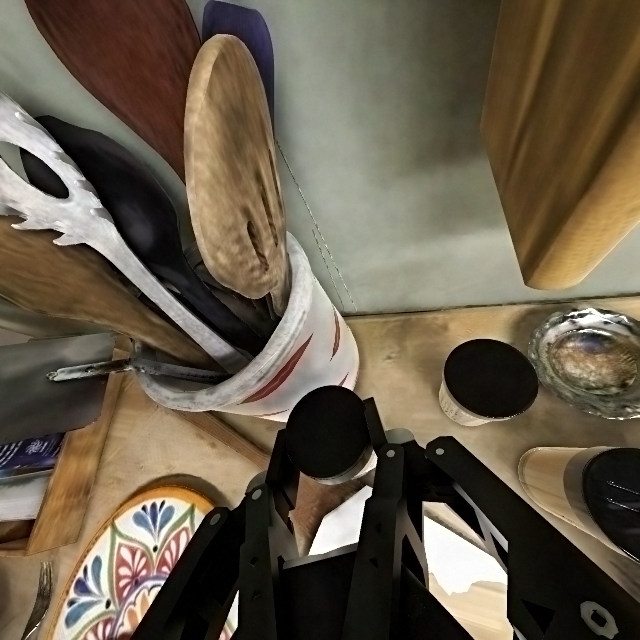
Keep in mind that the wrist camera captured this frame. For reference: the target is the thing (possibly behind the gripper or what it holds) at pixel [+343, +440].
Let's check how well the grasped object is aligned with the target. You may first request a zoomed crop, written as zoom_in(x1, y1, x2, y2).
zoom_in(250, 360, 420, 530)
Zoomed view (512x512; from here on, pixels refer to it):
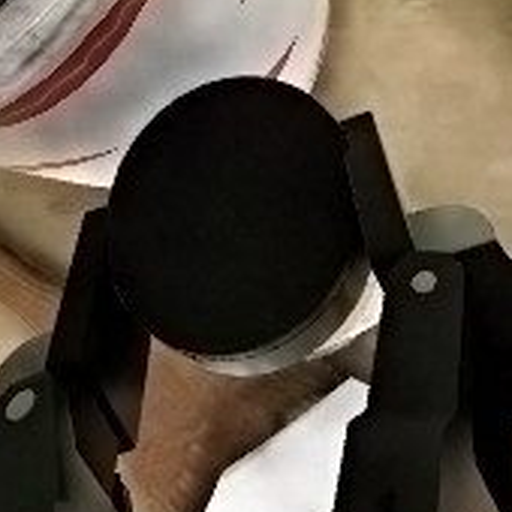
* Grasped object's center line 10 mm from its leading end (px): [230, 204]
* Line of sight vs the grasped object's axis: 28 deg
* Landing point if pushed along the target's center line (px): [294, 228]
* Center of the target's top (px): [281, 241]

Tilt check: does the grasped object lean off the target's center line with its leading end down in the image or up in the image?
Down

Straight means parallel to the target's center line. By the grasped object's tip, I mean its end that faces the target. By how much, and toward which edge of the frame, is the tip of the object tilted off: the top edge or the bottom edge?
17° toward the bottom edge
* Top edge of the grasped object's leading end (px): [266, 102]
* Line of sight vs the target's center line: 16 deg

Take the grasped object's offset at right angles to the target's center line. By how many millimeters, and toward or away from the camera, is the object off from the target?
3.0 mm toward the camera.
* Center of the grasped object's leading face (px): [248, 223]
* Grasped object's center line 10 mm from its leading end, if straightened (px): [232, 221]
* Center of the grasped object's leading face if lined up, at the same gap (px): [233, 239]
